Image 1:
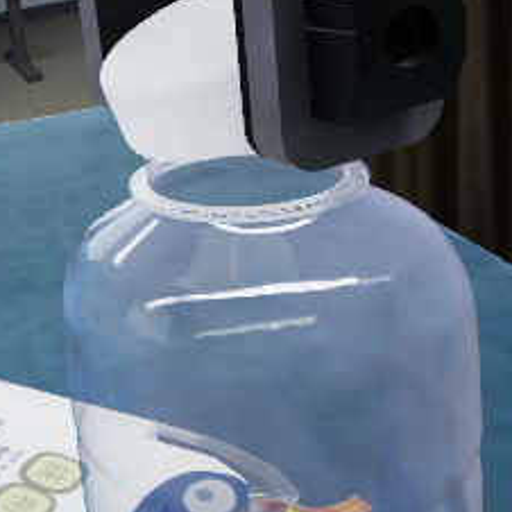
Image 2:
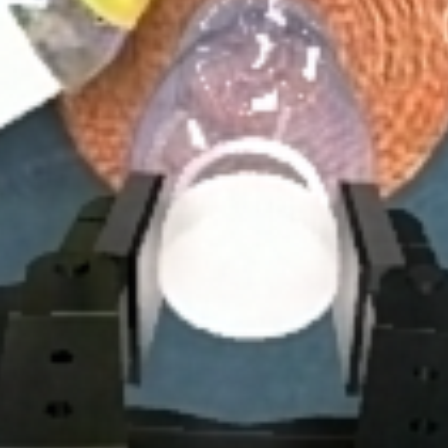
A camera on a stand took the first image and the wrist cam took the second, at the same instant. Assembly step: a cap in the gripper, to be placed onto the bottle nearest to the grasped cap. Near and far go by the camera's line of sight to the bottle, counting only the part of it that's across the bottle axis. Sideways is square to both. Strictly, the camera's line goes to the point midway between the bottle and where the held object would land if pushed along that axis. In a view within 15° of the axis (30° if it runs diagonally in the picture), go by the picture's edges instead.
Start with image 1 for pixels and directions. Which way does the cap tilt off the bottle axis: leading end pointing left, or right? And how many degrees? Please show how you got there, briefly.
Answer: Leading end at [238, 94]
10 mm back along its center line: [209, 32]
If it were straight, that would be at [232, 22]
The difference has a component of 23.5 px left
At about 8.14 px/mm, that's 23.5 / 8.14 = 2.9 mm
Its back end leans asin(2.9 / 10) = 17° that way, so its leading end points right
Answer: Right, 17 degrees
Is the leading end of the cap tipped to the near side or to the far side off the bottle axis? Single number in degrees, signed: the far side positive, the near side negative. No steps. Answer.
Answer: 12
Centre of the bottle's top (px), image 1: [243, 174]
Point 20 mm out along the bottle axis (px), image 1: [232, 33]
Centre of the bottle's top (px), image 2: [249, 215]
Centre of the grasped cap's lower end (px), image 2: [250, 239]
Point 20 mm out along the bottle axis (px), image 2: [247, 259]
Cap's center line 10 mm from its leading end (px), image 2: [248, 280]
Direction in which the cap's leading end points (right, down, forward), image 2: [0.04, -0.56, 0.83]
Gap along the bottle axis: 11.5 mm
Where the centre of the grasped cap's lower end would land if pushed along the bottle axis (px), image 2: [251, 215]
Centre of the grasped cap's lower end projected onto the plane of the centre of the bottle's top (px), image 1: [244, 174]
